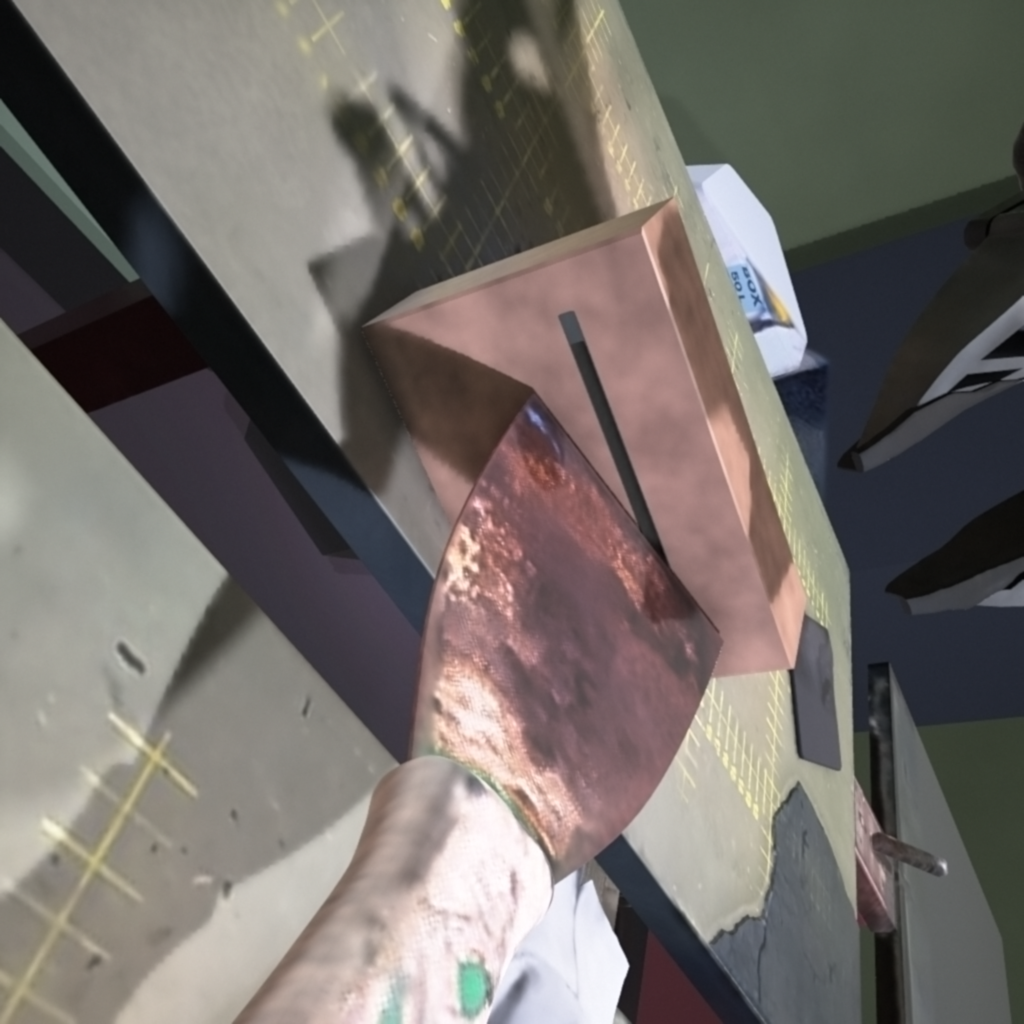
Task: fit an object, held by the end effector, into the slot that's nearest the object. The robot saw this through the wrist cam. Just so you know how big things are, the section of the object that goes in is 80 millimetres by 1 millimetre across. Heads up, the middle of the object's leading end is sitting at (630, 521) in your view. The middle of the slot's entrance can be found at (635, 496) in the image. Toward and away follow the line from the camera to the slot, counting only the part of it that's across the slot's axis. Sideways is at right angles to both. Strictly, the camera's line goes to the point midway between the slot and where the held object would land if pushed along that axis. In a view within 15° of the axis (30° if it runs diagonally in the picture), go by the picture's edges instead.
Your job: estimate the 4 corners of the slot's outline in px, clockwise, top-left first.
(570, 344), (584, 340), (694, 633), (681, 635)

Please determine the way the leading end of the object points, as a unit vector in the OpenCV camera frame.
[0.34, -0.46, 0.82]

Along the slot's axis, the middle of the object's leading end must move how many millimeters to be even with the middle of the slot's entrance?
2.3 mm

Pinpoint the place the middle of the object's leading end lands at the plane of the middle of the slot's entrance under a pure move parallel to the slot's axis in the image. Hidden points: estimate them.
(633, 517)

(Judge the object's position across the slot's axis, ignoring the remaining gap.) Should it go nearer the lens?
Yes

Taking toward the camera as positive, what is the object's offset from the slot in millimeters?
-5.6 mm

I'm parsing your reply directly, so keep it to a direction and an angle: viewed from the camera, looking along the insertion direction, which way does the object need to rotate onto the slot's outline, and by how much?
clockwise 17°

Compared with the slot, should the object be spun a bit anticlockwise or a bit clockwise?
clockwise

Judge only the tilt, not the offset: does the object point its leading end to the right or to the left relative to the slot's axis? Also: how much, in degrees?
0°
